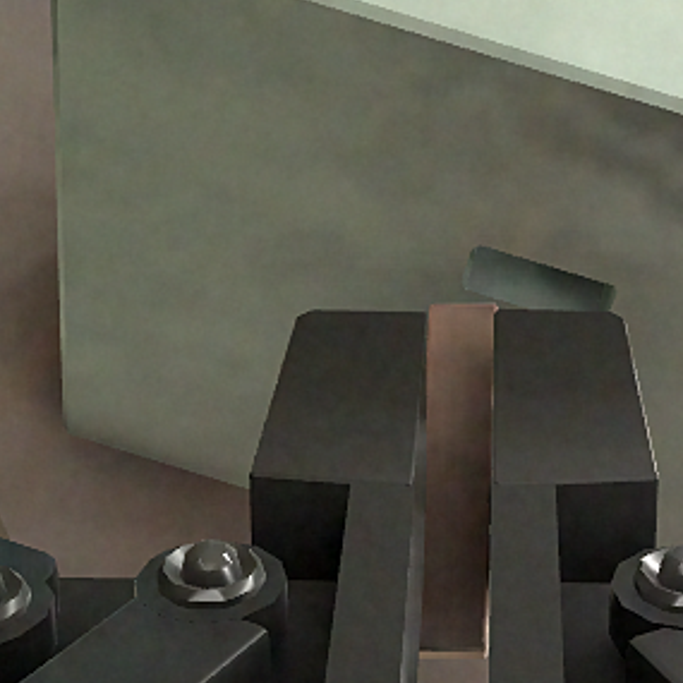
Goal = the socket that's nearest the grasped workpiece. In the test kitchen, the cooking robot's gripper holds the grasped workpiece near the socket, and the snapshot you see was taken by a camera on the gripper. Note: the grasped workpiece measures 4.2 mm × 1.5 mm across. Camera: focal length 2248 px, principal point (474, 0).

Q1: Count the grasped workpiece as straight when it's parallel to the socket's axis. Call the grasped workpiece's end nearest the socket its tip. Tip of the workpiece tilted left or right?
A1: Left
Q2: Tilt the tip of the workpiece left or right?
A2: Right
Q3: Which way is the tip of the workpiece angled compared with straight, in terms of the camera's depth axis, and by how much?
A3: Away from the camera, 3°
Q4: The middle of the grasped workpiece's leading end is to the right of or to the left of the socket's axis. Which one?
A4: left
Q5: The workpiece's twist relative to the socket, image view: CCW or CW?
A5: CCW
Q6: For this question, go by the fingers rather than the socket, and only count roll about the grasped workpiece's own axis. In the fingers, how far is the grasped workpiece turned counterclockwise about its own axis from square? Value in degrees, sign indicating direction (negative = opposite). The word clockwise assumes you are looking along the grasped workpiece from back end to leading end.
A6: 5
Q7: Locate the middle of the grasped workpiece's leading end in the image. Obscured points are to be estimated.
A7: (464, 308)
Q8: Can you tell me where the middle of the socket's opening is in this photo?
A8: (538, 287)
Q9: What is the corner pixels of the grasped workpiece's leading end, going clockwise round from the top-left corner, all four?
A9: (429, 302), (498, 302), (499, 314), (431, 313)
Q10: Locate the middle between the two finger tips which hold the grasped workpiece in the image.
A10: (461, 409)
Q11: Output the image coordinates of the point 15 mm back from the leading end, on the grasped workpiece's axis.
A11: (454, 542)
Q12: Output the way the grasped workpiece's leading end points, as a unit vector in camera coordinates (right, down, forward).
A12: [0.04, -0.81, 0.58]
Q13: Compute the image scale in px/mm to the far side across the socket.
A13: 7.1
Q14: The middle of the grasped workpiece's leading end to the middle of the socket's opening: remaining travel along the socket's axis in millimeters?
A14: 2.5 mm
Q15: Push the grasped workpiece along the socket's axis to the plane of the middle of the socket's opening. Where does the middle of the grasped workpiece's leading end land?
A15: (474, 272)
